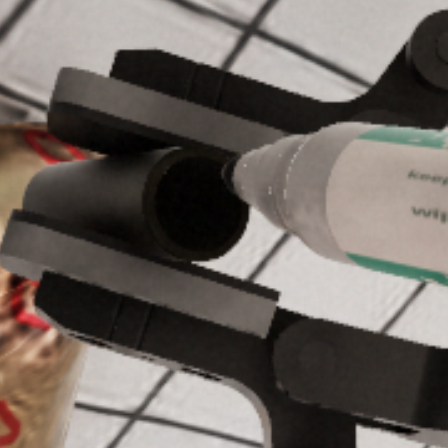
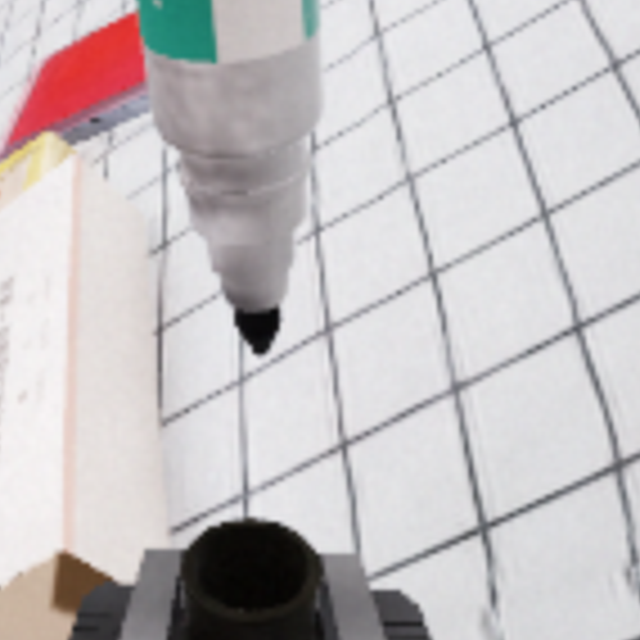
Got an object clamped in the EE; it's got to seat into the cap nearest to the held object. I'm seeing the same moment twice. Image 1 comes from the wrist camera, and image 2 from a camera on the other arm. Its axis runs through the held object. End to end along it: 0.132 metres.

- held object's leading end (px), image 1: (226, 172)
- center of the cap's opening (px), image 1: (199, 204)
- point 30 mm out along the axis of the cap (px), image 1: (315, 200)
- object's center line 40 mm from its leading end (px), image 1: (405, 202)
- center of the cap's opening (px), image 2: (251, 566)
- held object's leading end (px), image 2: (261, 353)
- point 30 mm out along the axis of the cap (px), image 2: (258, 350)
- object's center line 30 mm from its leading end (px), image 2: (237, 95)
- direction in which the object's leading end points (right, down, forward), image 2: [0.07, 0.75, 0.66]
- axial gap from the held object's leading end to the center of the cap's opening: 23 mm
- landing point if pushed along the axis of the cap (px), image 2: (255, 509)
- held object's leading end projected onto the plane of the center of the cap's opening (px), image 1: (141, 177)
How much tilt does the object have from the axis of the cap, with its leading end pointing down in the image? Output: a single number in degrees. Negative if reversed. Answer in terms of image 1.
-6
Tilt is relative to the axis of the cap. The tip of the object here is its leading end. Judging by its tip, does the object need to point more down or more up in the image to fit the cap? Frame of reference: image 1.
down
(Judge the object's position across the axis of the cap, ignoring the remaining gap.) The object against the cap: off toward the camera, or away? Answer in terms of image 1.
toward the camera
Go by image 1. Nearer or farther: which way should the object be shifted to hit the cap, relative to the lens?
Farther
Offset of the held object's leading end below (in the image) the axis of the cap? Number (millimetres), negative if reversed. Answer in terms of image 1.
-4
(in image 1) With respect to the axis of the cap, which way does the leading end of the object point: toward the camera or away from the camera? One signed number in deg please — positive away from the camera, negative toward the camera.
1
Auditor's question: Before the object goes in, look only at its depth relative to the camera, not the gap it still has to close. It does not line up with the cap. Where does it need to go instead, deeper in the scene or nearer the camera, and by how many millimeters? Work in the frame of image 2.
Nearer the camera, 9 mm
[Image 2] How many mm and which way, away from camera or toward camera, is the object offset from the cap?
9 mm away from the camera.
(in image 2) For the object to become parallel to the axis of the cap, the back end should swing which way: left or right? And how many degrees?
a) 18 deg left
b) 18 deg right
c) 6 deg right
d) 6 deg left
c
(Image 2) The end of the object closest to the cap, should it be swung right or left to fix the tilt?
It should be swung left.
